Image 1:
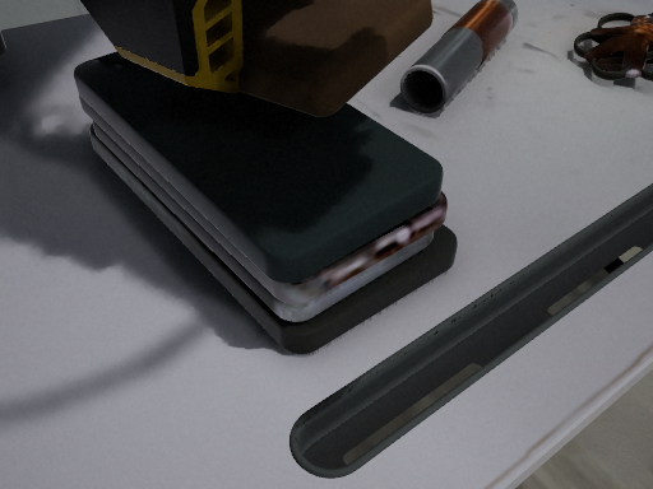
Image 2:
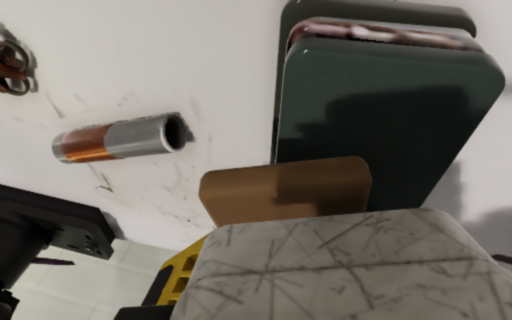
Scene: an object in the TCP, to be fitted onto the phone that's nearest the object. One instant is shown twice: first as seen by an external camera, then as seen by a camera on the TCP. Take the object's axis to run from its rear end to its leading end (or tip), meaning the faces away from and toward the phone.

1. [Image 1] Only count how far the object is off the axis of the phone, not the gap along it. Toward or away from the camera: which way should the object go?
Toward the camera
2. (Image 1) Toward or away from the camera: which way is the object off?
Away from the camera
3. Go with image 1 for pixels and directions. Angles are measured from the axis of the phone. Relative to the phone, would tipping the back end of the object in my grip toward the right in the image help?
Yes
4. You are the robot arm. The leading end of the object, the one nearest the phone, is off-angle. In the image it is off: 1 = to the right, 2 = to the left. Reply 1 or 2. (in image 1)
1
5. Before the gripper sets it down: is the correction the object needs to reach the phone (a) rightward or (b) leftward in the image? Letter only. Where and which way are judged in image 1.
b
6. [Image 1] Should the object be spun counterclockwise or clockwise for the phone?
Clockwise
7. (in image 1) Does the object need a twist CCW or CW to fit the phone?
It needs an 11° twist CW.
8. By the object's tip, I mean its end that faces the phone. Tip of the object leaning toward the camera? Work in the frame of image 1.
No
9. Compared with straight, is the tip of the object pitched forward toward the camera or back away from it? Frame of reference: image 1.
The tip is pitched back away from the camera.
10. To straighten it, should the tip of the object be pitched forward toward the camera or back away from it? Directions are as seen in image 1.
The tip should be pitched forward toward the camera.
